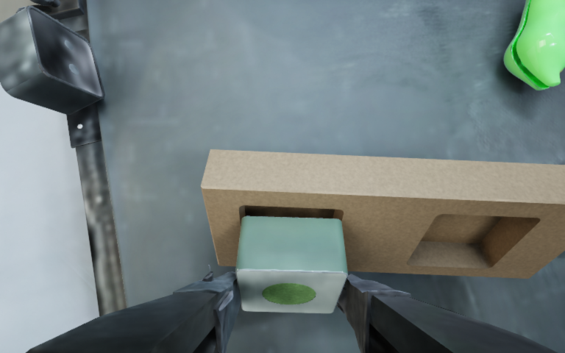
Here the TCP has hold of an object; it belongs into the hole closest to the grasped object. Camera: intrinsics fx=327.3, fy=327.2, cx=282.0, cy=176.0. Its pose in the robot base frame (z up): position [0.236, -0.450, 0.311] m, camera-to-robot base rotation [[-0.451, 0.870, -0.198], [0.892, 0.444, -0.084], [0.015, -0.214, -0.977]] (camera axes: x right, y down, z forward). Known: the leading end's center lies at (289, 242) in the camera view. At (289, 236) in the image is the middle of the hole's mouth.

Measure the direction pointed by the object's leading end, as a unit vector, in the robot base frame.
[-0.79, -0.37, -0.49]
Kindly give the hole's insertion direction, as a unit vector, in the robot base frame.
[-0.78, -0.36, -0.51]
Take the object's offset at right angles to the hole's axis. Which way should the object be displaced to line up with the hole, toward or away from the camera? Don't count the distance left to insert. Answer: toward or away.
toward
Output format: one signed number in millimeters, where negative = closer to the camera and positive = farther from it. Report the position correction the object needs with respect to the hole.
-4
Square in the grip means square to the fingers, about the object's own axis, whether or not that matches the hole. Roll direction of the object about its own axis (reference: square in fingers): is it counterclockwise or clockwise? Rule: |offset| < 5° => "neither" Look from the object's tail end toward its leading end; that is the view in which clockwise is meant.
neither
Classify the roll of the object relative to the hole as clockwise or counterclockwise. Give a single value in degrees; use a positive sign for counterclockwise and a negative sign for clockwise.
0
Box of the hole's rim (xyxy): [238, 205, 344, 262]
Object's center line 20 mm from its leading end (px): (289, 290)
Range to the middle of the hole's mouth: 13.4 cm
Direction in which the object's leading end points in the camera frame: [0.02, -0.74, 0.67]
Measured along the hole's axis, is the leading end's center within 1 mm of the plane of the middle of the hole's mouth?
Yes
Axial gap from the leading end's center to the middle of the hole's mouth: 1 mm
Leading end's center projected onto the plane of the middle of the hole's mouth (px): (289, 241)
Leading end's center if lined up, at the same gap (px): (289, 238)
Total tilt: 1°
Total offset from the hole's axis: 4 mm
